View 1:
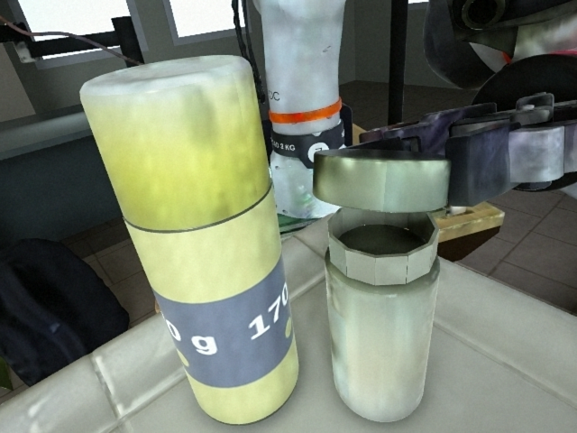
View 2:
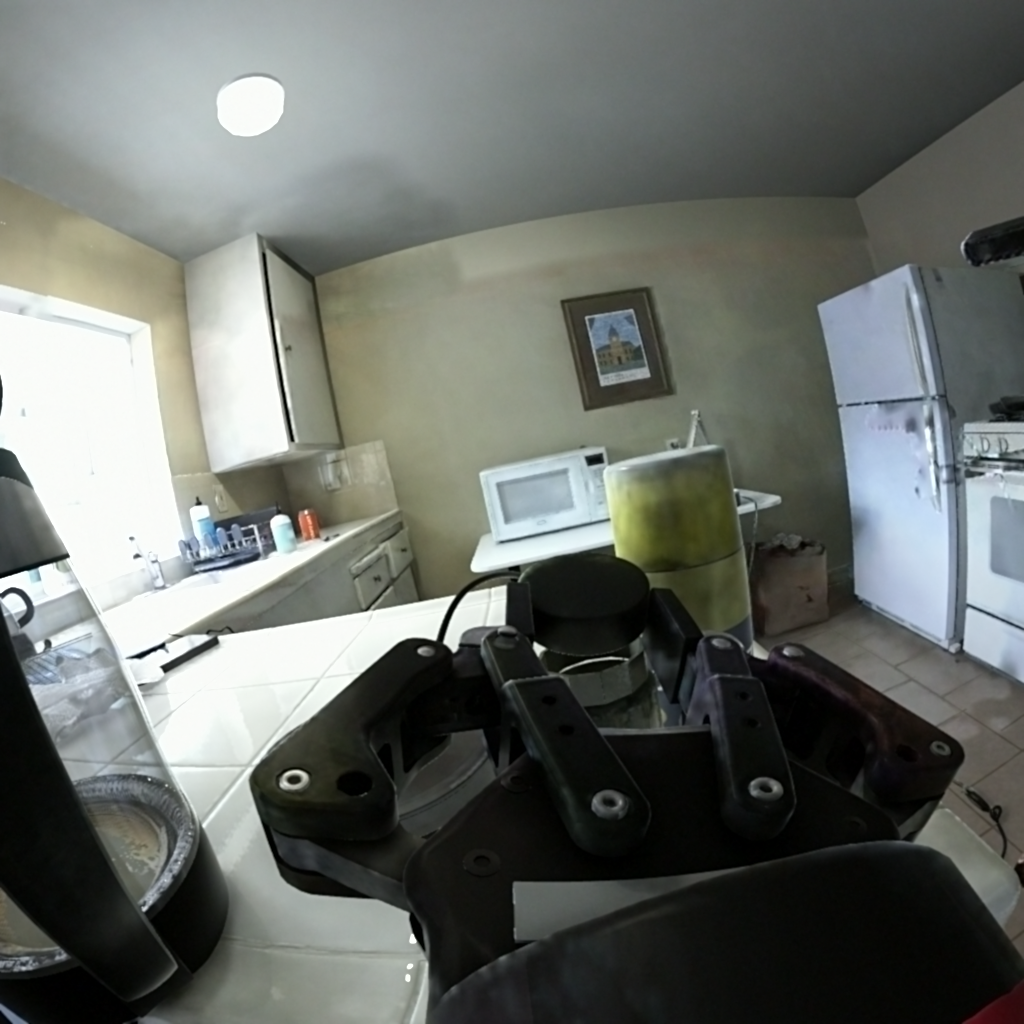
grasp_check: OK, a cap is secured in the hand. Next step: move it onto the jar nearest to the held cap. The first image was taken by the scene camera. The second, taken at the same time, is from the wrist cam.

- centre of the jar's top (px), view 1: (380, 224)
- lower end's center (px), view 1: (376, 197)
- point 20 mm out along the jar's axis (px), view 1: (381, 173)
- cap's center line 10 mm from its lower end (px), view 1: (379, 167)
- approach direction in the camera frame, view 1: [0.11, 0.85, 0.51]
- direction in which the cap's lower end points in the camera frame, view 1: [-0.02, 0.97, 0.26]
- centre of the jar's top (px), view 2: (590, 651)
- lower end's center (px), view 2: (583, 617)
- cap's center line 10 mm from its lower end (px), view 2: (583, 592)
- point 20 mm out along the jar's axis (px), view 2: (580, 597)
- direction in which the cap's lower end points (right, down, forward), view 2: [0.08, 0.92, 0.39]
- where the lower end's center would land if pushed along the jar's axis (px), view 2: (589, 648)
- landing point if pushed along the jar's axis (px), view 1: (376, 227)
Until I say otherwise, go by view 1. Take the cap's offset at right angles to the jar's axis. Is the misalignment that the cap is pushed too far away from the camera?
No
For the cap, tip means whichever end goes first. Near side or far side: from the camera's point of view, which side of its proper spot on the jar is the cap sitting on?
Near side
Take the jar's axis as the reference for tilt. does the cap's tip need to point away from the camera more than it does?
yes
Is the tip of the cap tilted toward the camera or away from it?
toward
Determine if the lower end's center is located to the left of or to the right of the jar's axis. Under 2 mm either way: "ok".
ok
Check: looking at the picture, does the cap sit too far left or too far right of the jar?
Too far left
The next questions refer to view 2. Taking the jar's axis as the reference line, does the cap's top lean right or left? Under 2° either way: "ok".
right
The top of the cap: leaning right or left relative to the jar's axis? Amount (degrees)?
8° right
